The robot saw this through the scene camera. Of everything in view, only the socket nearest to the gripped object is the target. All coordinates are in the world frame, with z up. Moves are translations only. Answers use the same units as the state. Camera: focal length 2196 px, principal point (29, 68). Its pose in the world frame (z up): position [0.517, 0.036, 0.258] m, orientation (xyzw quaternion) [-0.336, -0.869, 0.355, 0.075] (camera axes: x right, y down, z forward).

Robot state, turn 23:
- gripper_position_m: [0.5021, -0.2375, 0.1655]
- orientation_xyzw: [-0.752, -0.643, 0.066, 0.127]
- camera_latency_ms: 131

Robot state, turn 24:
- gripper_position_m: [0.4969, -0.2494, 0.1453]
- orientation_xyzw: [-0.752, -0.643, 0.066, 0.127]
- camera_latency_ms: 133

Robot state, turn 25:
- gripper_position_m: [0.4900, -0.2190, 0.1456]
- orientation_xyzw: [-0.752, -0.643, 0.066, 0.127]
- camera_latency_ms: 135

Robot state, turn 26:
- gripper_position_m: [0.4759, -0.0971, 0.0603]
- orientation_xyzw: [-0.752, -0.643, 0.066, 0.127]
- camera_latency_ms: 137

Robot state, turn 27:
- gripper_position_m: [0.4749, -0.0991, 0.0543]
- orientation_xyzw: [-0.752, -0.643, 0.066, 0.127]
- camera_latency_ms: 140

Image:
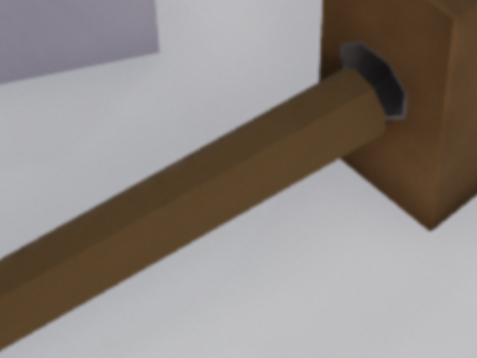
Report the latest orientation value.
[-0.752, -0.643, 0.066, 0.127]
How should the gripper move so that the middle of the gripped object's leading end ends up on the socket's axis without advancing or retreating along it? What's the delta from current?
[0.0000, -0.0004, 0.0016]
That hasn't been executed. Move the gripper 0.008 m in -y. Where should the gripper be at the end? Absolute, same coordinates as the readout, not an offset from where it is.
[0.4749, -0.1071, 0.0543]
